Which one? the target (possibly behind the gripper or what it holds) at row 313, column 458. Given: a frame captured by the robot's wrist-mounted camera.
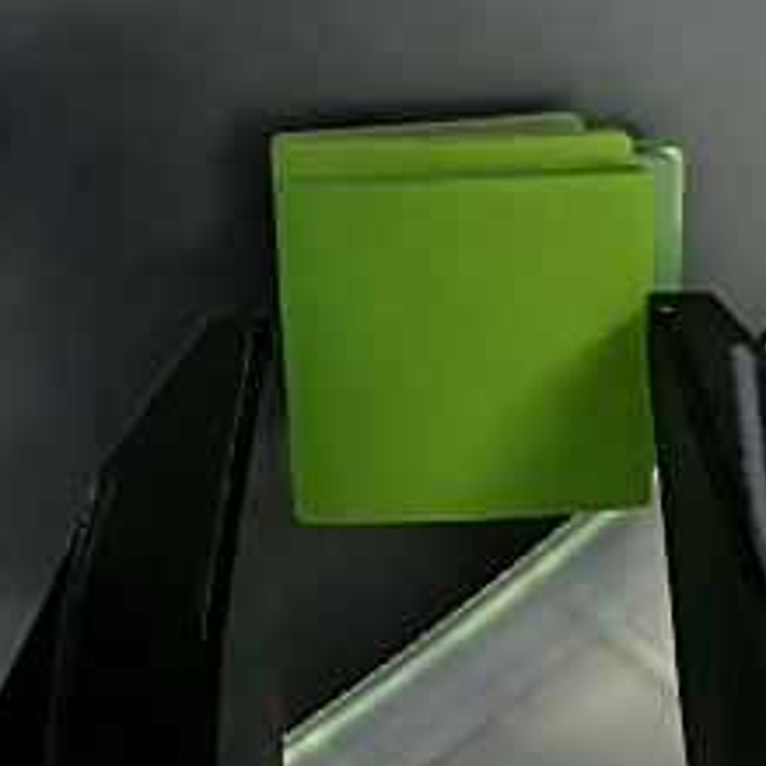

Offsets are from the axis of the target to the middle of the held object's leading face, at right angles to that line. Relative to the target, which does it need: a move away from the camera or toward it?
toward

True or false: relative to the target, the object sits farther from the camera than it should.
True
